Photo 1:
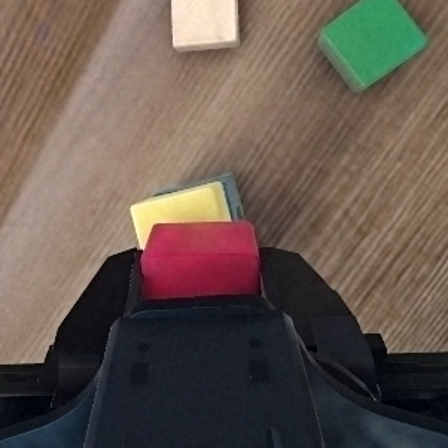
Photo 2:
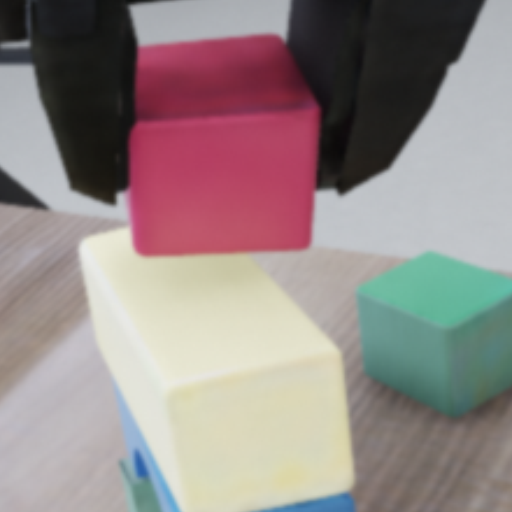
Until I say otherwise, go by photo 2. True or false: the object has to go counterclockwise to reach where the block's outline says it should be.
True.
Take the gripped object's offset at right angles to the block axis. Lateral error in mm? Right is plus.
5.5 mm
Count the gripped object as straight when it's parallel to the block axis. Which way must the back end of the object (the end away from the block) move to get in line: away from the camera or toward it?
Away from the camera
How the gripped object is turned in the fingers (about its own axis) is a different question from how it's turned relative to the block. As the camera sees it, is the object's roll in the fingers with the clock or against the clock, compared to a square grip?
with the clock
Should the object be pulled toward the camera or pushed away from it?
pulled
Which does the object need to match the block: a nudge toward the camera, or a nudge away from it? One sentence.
It needs a nudge toward the camera.
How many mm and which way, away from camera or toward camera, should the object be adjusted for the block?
8.3 mm toward the camera.
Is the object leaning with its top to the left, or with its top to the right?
Top to the right
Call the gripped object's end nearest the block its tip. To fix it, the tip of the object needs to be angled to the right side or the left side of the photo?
It needs to be angled to the right side.
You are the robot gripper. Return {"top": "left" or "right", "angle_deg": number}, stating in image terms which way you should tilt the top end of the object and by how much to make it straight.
{"top": "left", "angle_deg": 7}
